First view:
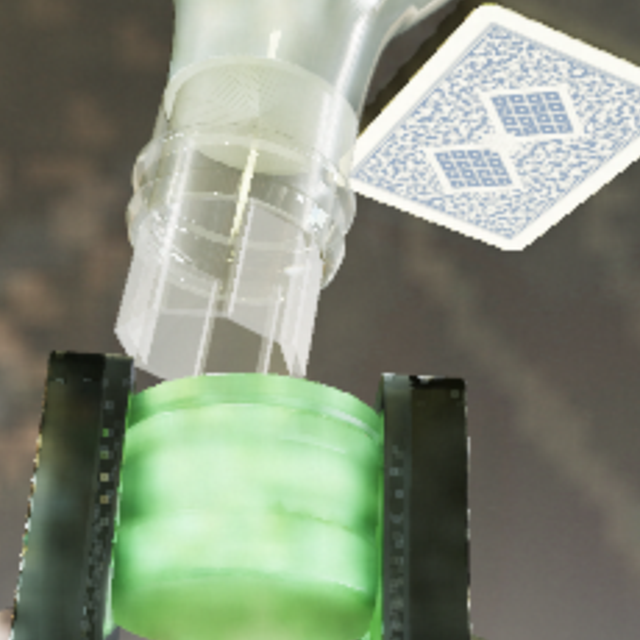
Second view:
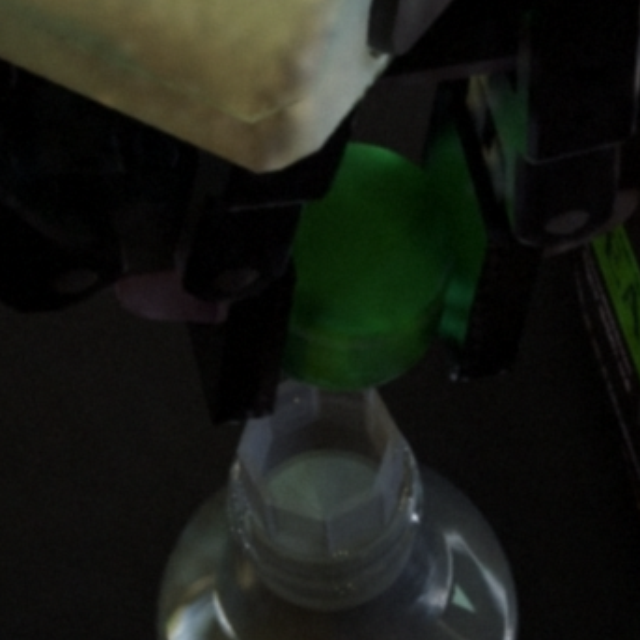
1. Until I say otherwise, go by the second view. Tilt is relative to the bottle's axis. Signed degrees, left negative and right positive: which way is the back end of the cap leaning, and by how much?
+7°

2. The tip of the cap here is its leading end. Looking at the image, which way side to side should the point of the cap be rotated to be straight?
Right

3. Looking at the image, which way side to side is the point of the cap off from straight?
Left

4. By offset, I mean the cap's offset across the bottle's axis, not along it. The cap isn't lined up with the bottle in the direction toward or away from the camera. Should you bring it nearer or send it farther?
Nearer

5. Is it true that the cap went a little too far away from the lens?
Yes

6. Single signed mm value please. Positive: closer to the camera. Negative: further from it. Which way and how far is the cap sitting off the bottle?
-13

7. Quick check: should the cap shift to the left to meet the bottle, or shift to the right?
It should shift to the left.

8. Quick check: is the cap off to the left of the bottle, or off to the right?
It's off to the right.
